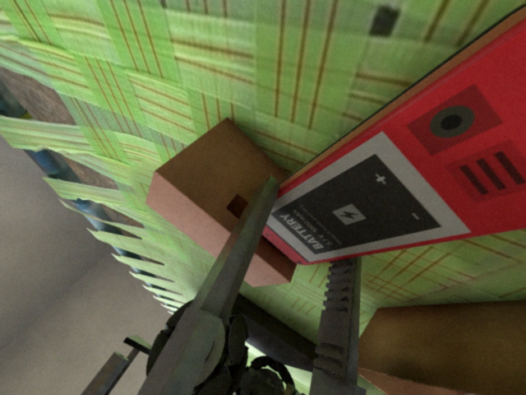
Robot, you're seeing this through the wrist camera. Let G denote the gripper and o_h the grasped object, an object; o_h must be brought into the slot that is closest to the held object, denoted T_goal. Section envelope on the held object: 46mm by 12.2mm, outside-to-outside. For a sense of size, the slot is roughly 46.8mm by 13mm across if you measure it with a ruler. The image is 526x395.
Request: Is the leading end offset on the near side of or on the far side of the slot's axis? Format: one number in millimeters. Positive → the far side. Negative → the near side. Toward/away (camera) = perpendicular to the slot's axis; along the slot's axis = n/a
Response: 5
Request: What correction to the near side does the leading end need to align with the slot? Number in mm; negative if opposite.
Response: 5
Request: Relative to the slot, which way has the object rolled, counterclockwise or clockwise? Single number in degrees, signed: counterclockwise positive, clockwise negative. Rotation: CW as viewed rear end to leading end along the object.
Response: -1
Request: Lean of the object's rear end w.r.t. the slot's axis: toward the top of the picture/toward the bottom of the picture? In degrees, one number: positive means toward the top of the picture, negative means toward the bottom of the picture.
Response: 0
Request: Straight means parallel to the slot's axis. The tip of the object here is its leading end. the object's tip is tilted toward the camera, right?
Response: no
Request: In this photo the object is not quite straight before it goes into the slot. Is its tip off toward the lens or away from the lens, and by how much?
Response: Away from the lens, 2°
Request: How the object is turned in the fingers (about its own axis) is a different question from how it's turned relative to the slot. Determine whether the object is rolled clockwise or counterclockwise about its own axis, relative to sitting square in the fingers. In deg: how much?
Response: Clockwise, 9°
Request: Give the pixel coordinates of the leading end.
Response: (275, 235)
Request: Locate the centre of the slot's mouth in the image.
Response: (261, 226)
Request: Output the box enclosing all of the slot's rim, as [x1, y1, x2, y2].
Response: [225, 193, 292, 259]
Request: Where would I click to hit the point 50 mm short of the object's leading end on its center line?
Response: (344, 207)
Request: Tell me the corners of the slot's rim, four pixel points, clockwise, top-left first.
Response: (237, 193), (292, 241), (285, 259), (225, 208)
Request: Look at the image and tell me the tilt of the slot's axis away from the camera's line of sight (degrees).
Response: 37°
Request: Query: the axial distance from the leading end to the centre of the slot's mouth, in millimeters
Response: 2 mm
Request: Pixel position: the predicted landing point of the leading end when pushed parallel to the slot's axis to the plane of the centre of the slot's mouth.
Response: (273, 236)
